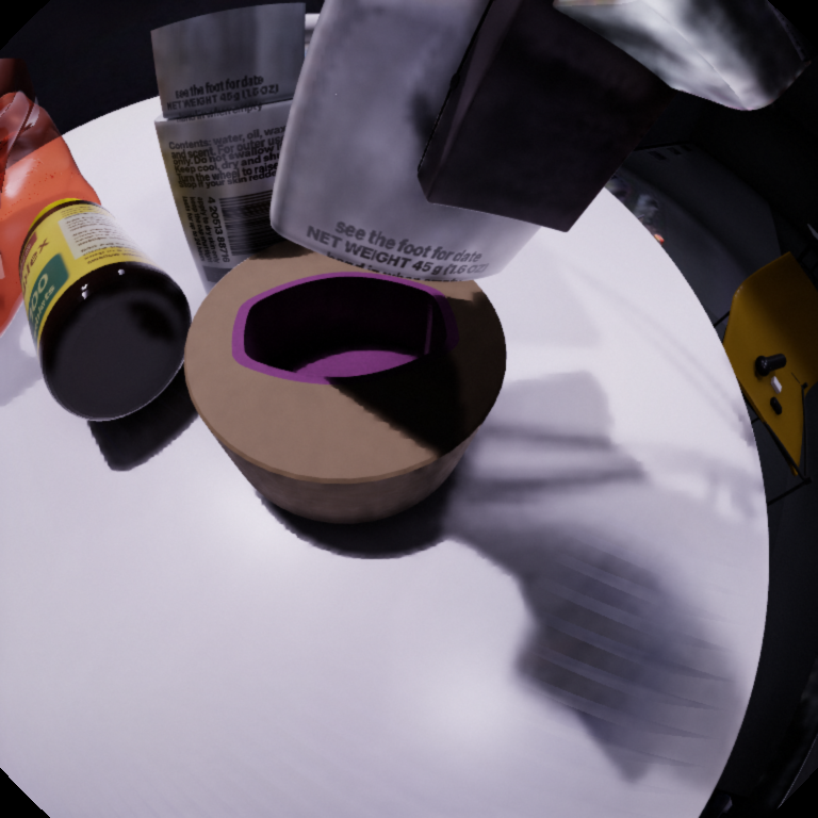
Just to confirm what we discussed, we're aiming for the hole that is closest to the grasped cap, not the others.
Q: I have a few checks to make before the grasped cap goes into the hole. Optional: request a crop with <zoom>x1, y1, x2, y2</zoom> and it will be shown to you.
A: <zoom>180, 70, 610, 500</zoom>
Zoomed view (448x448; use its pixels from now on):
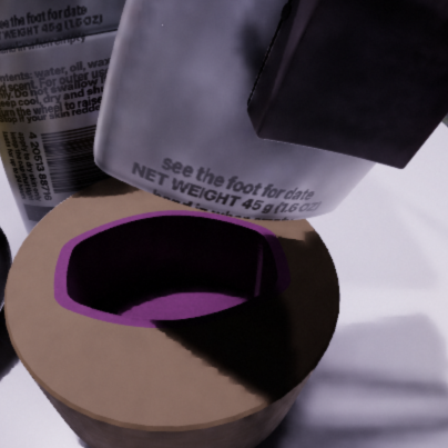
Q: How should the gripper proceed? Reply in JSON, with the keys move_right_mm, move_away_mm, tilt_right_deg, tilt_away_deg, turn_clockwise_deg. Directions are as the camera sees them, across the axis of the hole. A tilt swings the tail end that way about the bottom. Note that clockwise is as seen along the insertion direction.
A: {"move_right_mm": -9.4, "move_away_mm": -2.3, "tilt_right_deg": -14, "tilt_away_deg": 7, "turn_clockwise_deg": 0}
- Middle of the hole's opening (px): (171, 261)
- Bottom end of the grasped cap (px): (225, 156)
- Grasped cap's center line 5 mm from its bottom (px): (235, 136)
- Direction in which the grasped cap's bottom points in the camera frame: [-0.37, 0.37, 0.85]
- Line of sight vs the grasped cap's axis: 54.5°
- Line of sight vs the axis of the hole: 43.4°
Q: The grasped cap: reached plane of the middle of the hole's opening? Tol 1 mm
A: No
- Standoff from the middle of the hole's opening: 26.2 mm
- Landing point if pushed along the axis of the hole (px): (213, 255)
